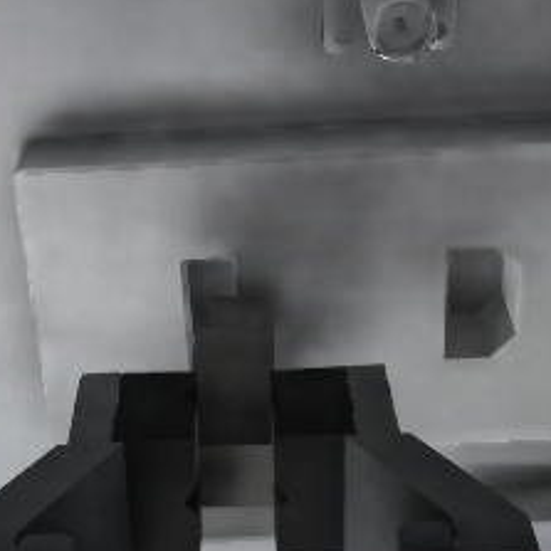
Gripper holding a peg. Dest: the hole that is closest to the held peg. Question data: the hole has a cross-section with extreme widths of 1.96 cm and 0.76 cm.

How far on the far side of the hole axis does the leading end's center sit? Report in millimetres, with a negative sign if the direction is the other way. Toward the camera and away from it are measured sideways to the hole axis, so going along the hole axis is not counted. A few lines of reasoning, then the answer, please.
Leading end at [237, 350], hole at [212, 318]
Gap along the axis ≈ 2.8 mm
Pushed straight in, it lands at [237, 339]
Its miss has a component of 20.1 px away from the camera
Scale that way ≈ 5.94 px/mm
Offset = 20.1 / 5.94 = 3.4 mm
Final answer: 3.4
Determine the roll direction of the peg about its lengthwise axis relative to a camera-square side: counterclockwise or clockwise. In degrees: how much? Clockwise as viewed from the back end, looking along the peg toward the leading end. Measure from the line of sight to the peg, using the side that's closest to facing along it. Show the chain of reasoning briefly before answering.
Across its leading end, its midline runs from [213, 351] to [261, 350]
Square to the camera, that would run from [212, 350] to [261, 350]
So it's rolled about 1° counterclockwise
Final answer: counterclockwise, 1°
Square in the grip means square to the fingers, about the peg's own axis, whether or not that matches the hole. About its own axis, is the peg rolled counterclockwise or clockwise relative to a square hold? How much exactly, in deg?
clockwise, 1°
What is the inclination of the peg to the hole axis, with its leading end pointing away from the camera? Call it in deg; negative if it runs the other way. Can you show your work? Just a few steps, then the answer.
If it were straight, the peg would be seen about 35° from end-on
It's seen about 36° from end-on
Its back end leans 36 - 35 = 1° away from the camera, so its leading end points towards the camera
Final answer: -1
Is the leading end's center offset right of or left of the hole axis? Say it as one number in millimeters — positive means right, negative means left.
3.6
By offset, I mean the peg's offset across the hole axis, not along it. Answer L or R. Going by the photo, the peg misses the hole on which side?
R
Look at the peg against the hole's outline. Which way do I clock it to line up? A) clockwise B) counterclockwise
B
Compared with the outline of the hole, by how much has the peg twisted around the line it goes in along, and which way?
Clockwise, 2°.
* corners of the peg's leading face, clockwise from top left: [211, 295], [261, 295], [262, 403], [214, 404]
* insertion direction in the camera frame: [-0.03, -0.44, 0.90]
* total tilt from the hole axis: 1°
